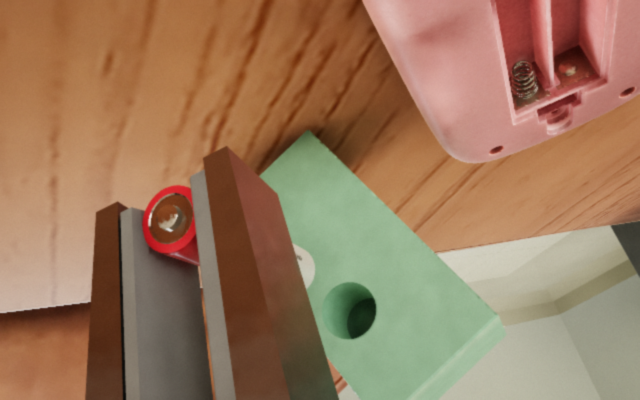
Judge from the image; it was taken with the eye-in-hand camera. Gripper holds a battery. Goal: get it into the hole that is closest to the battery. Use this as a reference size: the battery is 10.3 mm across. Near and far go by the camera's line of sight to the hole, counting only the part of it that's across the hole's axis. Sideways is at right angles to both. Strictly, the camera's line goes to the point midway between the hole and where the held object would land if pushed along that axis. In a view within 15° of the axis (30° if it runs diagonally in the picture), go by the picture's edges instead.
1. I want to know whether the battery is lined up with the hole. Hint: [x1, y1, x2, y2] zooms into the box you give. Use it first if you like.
[240, 220, 410, 390]
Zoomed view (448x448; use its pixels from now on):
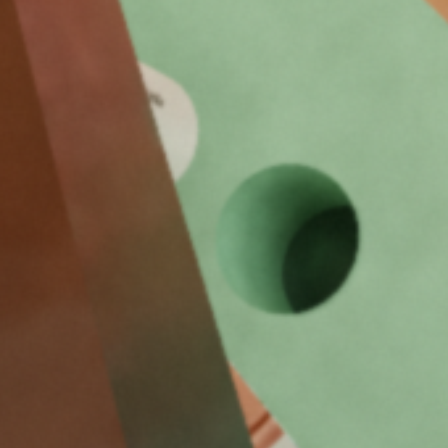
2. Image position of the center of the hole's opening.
[286, 237]
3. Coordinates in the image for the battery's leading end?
[140, 135]
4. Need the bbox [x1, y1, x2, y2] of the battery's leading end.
[82, 73, 200, 200]
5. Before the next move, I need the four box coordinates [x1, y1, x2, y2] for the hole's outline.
[215, 163, 359, 314]
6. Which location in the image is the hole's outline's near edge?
[349, 275]
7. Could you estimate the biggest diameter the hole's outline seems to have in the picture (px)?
152
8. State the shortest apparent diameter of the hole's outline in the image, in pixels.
142
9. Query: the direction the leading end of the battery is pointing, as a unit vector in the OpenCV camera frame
[0.37, 0.29, 0.89]
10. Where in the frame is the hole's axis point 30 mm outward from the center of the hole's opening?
[176, 175]
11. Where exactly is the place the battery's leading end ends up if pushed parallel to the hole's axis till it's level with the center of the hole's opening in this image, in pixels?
[270, 213]
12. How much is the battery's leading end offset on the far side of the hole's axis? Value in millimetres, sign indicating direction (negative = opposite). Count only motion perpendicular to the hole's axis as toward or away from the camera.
3
